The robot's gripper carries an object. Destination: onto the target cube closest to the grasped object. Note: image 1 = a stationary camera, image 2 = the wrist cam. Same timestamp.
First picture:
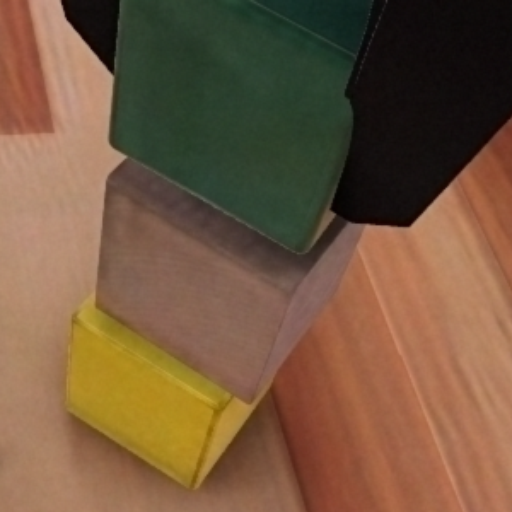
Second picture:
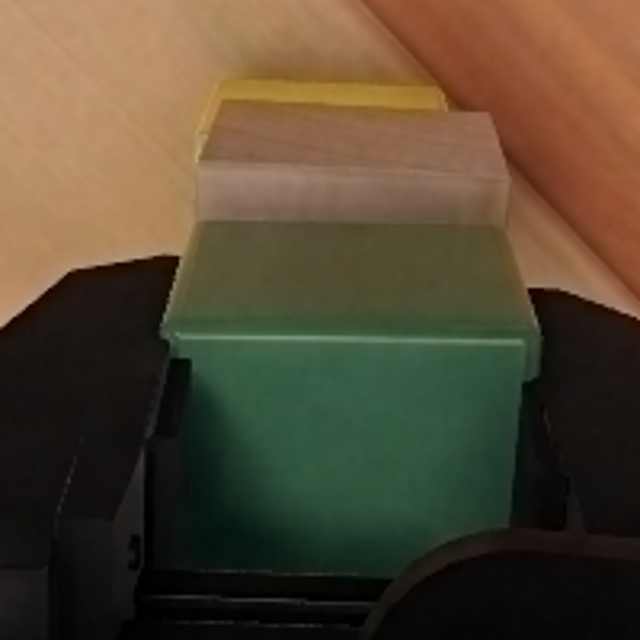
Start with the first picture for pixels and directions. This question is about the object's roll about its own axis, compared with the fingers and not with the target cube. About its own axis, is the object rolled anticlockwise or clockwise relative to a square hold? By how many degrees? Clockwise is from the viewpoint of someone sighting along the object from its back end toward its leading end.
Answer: 2° anticlockwise

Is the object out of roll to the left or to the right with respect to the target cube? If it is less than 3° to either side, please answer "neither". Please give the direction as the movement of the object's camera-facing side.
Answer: neither

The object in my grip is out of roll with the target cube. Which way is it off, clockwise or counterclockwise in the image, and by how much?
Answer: Counterclockwise, by 2°.

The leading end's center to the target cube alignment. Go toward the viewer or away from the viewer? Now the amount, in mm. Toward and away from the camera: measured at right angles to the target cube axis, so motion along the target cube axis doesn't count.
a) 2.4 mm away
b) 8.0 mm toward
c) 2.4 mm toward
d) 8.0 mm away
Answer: a

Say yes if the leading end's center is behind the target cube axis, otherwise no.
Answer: No

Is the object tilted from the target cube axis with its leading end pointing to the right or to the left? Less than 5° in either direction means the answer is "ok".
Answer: ok
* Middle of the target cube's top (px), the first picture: [254, 170]
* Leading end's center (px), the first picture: [258, 137]
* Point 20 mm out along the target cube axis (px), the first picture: [286, 52]
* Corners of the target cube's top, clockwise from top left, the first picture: [103, 175], [220, 68], [394, 166], [294, 291]
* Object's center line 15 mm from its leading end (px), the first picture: [285, 42]
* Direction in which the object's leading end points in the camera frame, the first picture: [-0.16, 0.52, 0.84]
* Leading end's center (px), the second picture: [348, 369]
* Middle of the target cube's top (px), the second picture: [347, 315]
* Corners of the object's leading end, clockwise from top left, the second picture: [189, 215], [510, 221], [497, 514], [192, 512]
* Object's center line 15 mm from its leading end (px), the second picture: [348, 434]
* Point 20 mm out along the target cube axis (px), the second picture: [344, 391]
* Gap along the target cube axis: 8.2 mm
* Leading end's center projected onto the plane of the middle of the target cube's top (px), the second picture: [348, 339]
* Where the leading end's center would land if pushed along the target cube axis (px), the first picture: [247, 181]

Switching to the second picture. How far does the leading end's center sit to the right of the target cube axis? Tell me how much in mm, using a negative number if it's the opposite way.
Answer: +0.2
